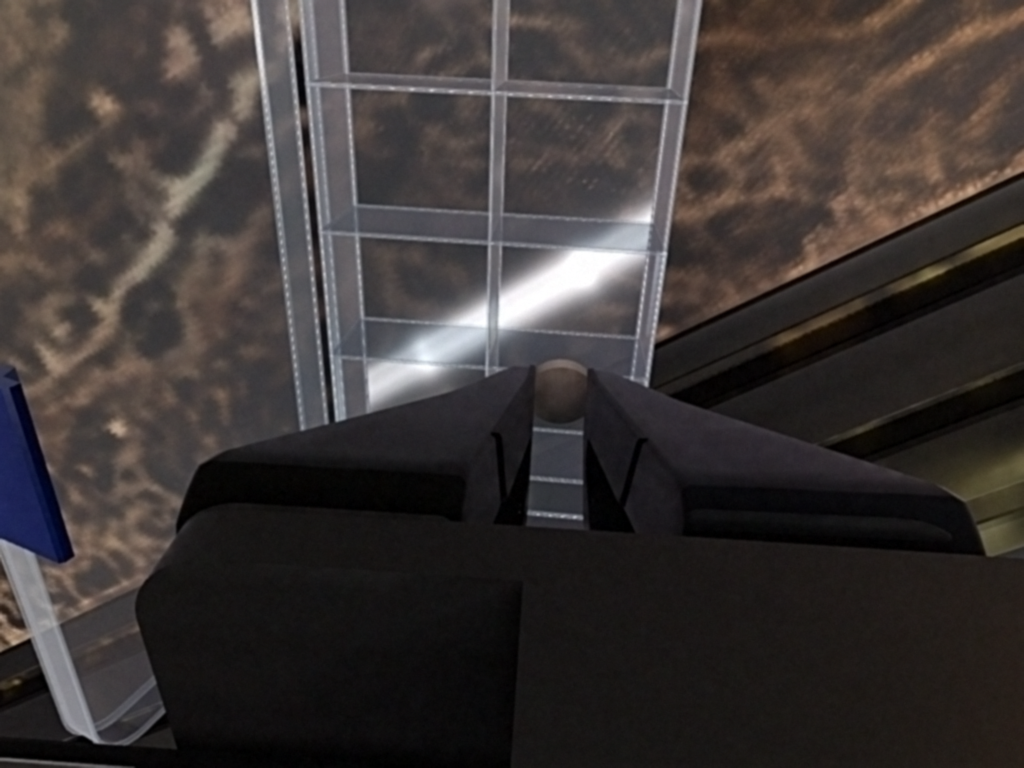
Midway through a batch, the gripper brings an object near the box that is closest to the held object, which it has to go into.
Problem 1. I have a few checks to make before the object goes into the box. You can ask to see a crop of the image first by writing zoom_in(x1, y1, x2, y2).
zoom_in(380, 210, 700, 530)
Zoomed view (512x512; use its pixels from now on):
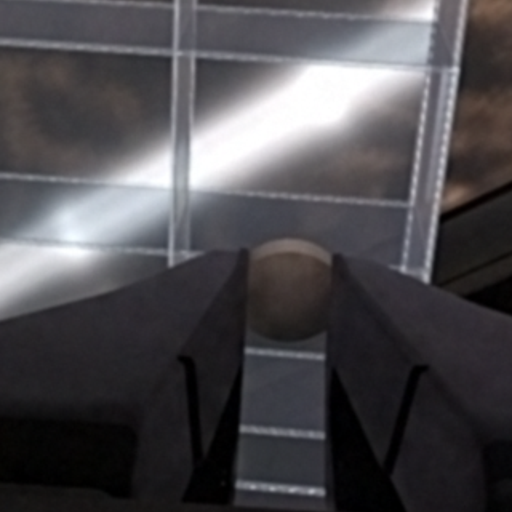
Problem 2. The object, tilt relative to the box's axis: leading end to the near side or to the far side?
Near side
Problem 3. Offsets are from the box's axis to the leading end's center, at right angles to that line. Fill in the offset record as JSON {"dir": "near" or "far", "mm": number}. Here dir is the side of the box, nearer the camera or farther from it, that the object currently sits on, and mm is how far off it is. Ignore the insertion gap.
{"dir": "far", "mm": 9.0}
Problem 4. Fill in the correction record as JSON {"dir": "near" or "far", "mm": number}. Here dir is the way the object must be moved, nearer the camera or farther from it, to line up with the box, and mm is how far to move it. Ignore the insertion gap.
{"dir": "near", "mm": 9.0}
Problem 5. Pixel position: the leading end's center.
(288, 279)
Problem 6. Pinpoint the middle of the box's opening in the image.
(305, 165)
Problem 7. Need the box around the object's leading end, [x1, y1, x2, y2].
[234, 233, 342, 322]
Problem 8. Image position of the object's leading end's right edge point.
(342, 281)
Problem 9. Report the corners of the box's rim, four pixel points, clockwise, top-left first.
(178, 55), (450, 72), (424, 267), (174, 249)
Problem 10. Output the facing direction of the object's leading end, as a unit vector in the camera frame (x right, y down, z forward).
[0.04, -0.57, 0.82]
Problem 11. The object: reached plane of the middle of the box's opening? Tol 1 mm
No
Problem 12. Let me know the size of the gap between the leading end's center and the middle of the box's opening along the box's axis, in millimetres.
11.2
